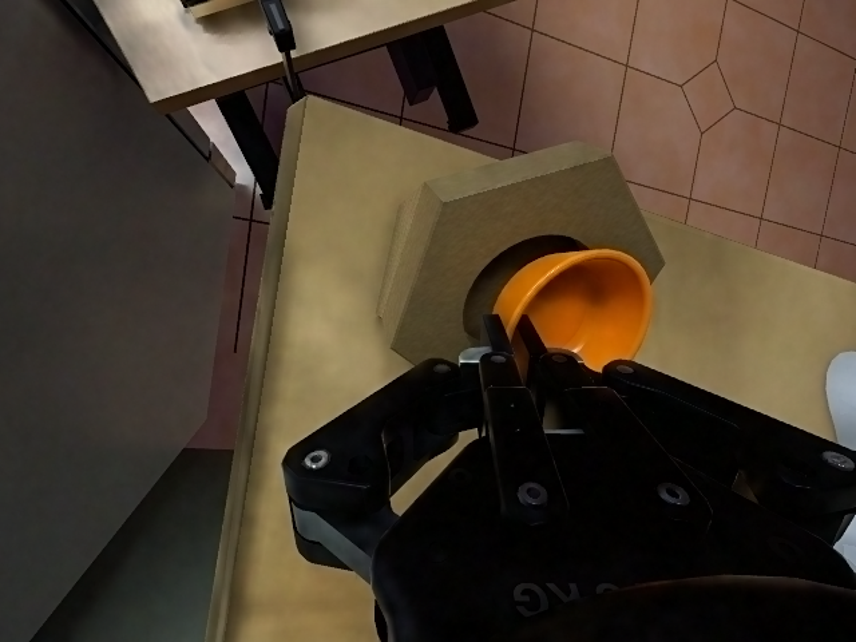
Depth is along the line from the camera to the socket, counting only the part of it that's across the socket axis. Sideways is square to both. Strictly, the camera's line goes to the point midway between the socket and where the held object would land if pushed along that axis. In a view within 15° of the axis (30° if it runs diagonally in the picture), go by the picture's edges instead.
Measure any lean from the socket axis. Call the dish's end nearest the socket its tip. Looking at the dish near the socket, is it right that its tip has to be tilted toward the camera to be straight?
Yes

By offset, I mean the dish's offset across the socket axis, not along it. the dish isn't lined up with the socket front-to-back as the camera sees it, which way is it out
back, away from the camera

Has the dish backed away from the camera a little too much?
Yes

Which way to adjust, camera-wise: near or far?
Near.

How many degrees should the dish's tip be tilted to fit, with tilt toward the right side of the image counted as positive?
10°

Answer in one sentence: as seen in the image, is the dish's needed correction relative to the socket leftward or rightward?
Its needed correction is leftward.

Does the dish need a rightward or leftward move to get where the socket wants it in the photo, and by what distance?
Leftward, 1.1 mm
